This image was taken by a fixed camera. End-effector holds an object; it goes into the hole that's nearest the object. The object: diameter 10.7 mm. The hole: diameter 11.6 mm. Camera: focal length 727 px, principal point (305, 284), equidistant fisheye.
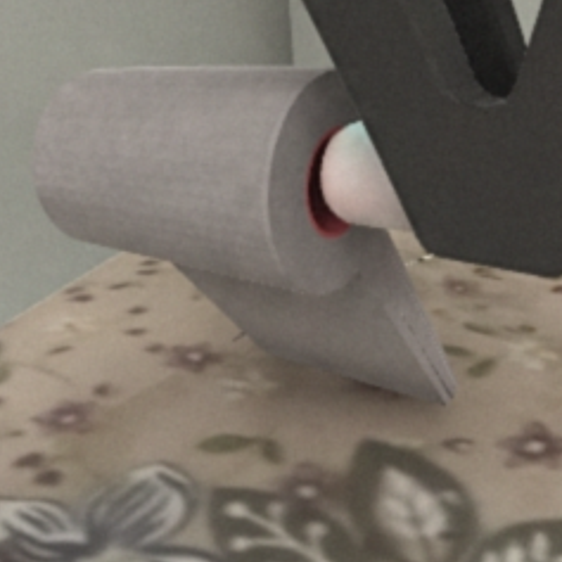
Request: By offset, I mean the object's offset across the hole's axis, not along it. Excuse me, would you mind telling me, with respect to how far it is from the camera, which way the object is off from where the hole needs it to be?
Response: Too near the camera

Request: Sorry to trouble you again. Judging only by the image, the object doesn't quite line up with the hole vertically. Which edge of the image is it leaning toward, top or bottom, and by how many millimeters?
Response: Top, 1.3 mm

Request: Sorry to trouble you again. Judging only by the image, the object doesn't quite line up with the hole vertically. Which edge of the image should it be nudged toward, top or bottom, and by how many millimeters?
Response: Bottom, 1.3 mm
